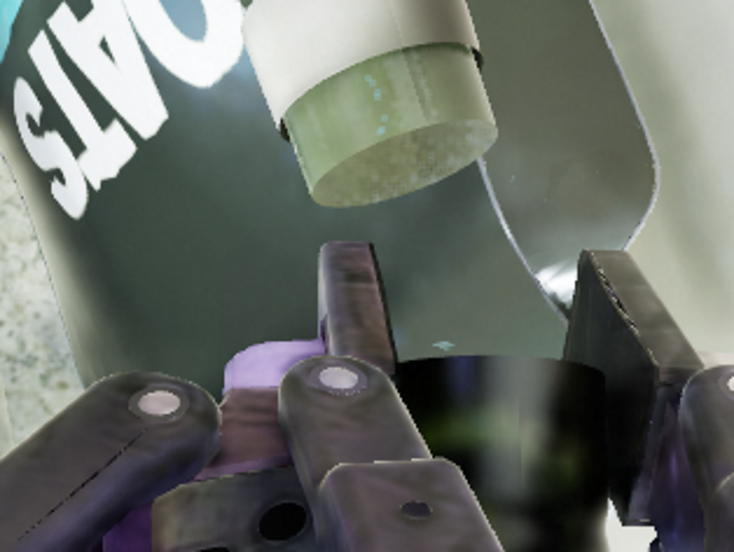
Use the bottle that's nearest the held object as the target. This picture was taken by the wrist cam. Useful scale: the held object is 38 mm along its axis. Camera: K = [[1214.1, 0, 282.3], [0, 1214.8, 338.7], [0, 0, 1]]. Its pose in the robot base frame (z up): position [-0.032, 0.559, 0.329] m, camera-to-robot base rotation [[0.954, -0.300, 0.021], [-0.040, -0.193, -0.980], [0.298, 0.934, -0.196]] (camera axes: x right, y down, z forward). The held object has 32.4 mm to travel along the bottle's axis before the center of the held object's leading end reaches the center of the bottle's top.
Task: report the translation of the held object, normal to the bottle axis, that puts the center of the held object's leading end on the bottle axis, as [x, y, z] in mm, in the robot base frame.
[0.4, -5.4, 0.0]
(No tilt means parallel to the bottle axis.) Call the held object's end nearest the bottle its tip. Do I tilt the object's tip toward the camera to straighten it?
Yes.
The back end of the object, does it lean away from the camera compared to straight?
No
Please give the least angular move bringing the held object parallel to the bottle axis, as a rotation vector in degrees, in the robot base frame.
[2, 19, 0]
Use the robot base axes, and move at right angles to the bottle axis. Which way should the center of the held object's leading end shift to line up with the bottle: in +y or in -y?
-y
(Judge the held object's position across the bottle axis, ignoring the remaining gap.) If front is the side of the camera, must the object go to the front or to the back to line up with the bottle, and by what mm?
To the back, 5.4 mm.
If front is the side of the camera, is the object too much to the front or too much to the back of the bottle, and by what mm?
Too much to the front, 5.4 mm.
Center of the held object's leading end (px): (483, 379)
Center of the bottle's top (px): (404, 165)
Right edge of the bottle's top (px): (499, 131)
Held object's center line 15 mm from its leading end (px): (484, 495)
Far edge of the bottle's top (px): (413, 191)
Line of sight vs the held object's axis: 79.1 degrees
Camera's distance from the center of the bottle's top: 17.1 cm
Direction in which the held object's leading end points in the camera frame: [0.03, -0.98, 0.22]
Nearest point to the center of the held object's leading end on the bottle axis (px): (481, 385)
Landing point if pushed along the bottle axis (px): (404, 153)
